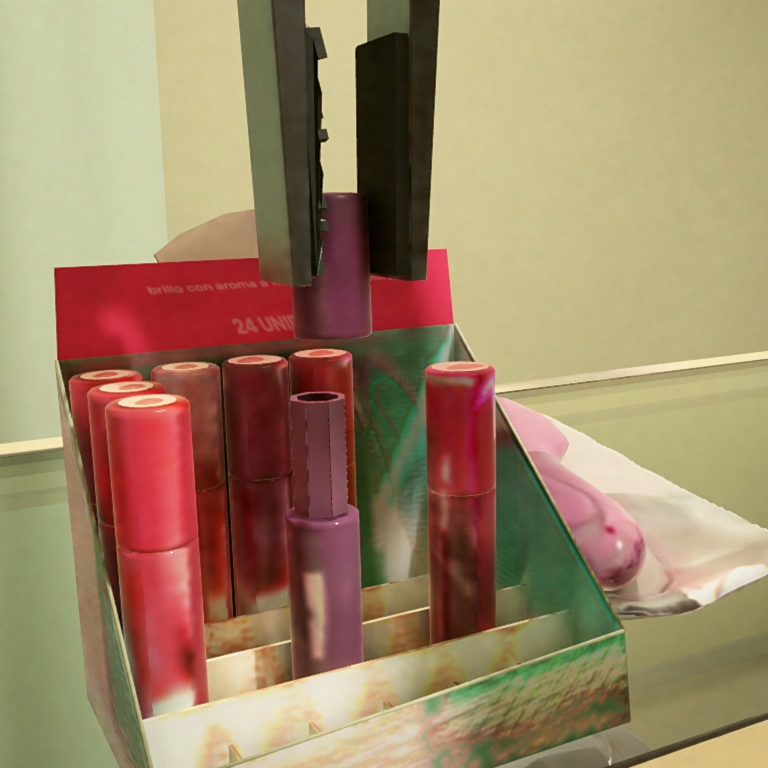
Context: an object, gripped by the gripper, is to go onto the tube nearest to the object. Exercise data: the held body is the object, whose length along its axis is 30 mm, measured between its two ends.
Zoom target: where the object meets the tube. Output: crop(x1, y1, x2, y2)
crop(160, 100, 540, 480)
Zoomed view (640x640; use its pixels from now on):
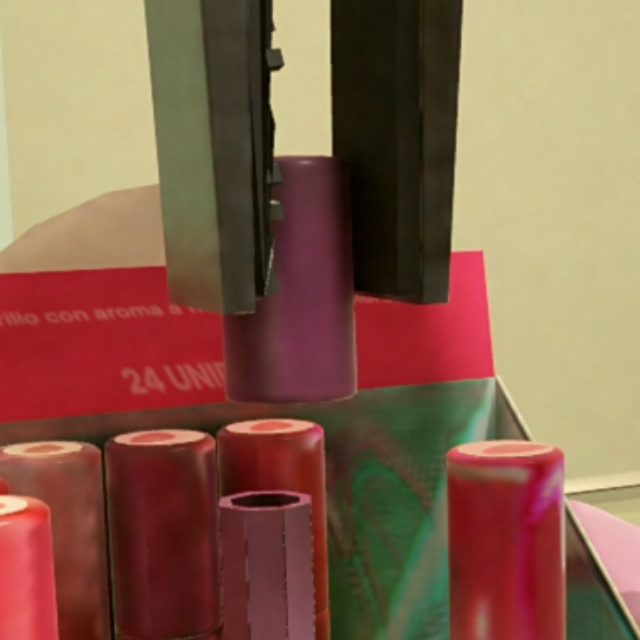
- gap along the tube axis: 14.2 mm
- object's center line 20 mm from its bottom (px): (284, 240)
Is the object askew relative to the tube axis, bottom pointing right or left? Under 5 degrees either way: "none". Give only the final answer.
none
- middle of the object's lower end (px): (291, 398)
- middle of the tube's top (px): (265, 500)
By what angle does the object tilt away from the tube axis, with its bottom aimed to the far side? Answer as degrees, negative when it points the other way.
-3
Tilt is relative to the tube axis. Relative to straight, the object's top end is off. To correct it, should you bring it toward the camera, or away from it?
toward
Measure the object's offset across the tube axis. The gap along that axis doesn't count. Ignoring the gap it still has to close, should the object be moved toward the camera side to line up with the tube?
No
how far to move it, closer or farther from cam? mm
farther, 4.7 mm
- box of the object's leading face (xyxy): [225, 391, 356, 404]
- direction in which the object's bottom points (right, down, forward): [0.03, 0.99, 0.14]
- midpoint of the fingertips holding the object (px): (306, 294)
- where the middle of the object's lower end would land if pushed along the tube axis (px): (295, 506)
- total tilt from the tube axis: 3 degrees
